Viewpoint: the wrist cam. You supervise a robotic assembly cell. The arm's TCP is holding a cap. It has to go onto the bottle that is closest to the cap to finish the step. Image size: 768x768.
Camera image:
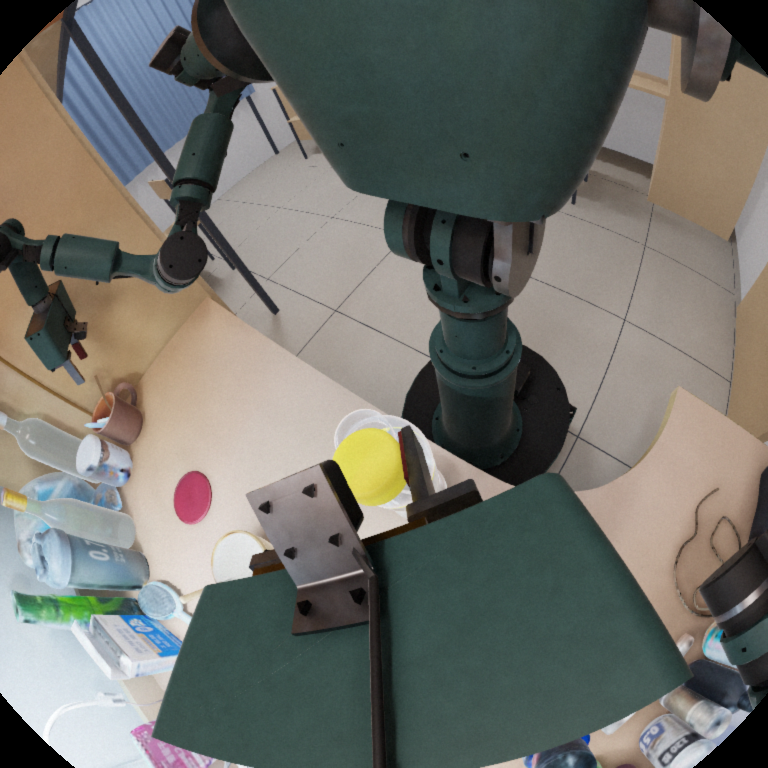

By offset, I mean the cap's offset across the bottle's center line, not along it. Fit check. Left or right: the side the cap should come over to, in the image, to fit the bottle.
Left
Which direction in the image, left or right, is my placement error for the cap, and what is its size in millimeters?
Right, 12.3 mm
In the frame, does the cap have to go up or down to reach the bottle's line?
It has to go up in the frame.
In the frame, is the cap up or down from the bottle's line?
It's down from the line in the frame.
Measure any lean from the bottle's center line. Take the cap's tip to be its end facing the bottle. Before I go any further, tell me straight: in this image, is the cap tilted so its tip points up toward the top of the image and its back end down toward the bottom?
No
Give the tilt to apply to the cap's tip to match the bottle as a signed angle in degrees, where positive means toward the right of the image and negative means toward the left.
-7°
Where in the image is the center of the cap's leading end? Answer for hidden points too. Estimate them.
(375, 471)
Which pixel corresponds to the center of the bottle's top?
(361, 436)
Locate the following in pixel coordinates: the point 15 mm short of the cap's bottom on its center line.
(364, 462)
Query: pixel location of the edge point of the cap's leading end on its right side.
(410, 467)
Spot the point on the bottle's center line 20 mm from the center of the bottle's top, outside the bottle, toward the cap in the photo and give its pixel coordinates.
(350, 425)
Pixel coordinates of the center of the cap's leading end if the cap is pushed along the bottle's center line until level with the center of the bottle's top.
(381, 475)
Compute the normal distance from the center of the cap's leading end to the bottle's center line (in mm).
28.3 mm
